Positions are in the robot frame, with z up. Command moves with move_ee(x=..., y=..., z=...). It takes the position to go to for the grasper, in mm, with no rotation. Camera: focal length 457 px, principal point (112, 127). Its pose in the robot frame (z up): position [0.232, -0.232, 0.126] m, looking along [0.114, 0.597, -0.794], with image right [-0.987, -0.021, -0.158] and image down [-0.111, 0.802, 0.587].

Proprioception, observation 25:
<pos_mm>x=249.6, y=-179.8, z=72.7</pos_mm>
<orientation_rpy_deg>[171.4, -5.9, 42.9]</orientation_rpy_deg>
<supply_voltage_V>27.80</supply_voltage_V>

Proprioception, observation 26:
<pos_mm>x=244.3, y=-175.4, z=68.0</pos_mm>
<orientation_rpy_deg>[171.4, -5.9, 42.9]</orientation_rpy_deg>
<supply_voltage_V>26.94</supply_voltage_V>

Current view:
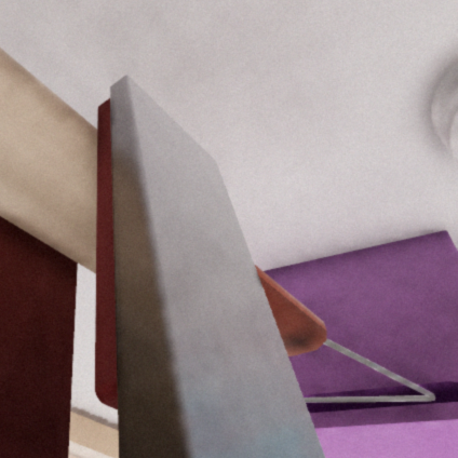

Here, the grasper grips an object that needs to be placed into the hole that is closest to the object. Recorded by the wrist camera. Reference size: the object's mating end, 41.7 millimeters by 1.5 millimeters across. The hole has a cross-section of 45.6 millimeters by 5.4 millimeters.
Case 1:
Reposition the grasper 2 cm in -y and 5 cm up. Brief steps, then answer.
Now at x=244.3, y=-175.4, z=68.0
Move by x=0.0, y=-20.0, z=50.0
x: 244.3 + 0.0 = 244.3
y: -175.4 - 20.0 = -195.4
z: 68.0 + 50.0 = 118.0
So: move_ee(x=244.3, y=-195.4, z=118.0)
